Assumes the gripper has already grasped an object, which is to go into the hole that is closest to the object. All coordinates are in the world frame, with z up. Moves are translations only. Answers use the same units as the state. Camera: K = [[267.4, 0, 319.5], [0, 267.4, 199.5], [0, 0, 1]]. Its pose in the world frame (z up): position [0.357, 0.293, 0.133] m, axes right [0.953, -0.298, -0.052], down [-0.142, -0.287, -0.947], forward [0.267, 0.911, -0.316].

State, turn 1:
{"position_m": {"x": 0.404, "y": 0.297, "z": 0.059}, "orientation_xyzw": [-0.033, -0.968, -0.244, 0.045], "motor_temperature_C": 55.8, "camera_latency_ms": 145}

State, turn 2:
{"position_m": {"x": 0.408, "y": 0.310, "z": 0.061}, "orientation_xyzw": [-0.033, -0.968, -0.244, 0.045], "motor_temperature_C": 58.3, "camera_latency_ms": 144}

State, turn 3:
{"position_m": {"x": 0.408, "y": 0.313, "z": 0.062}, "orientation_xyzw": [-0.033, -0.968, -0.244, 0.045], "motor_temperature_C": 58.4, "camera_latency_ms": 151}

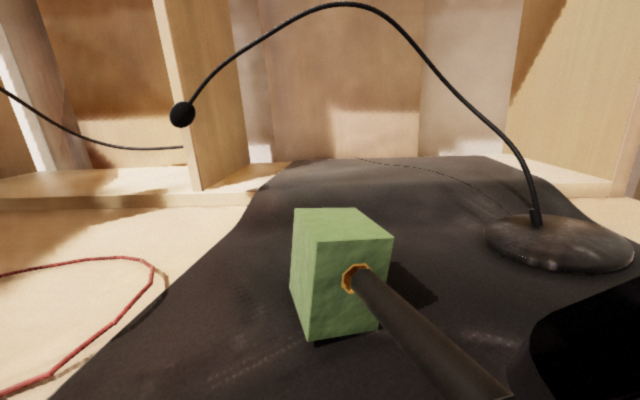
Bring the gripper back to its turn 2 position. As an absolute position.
{"x": 0.408, "y": 0.310, "z": 0.061}
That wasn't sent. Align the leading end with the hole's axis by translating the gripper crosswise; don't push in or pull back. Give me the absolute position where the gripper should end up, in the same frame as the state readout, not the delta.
{"x": 0.408, "y": 0.313, "z": 0.058}
